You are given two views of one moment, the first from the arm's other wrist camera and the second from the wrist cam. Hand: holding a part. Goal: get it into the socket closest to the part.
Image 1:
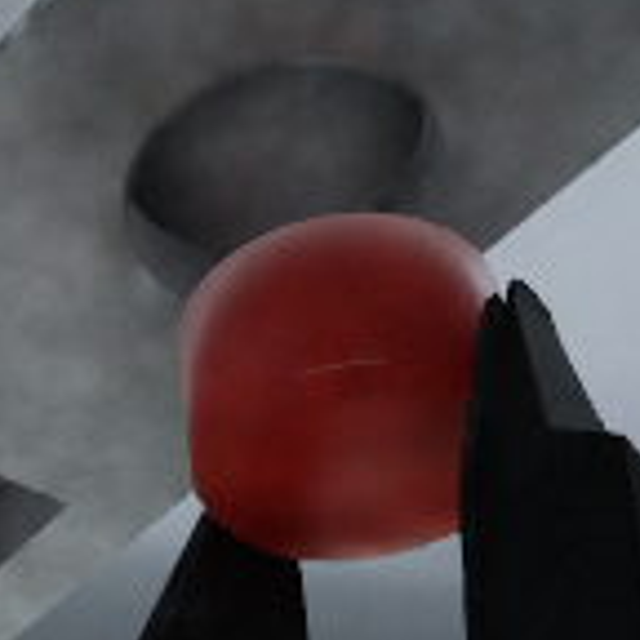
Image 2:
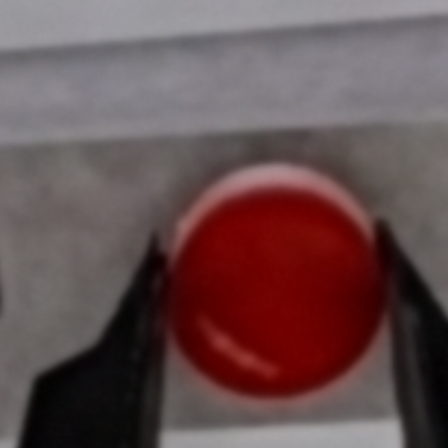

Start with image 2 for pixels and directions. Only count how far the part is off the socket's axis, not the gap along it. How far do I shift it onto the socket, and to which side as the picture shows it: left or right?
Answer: 1 mm to the left

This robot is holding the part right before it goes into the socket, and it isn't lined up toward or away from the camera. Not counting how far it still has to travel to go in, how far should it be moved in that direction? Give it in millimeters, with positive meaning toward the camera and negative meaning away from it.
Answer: -6 mm

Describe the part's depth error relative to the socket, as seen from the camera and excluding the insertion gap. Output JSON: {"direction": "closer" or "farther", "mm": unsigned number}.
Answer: {"direction": "closer", "mm": 6}

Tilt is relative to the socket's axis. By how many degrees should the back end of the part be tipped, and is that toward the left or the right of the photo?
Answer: 5°, toward the left.

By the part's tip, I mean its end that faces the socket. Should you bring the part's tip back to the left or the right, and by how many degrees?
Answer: The right, 5°

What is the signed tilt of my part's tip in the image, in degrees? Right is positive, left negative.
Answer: -5°
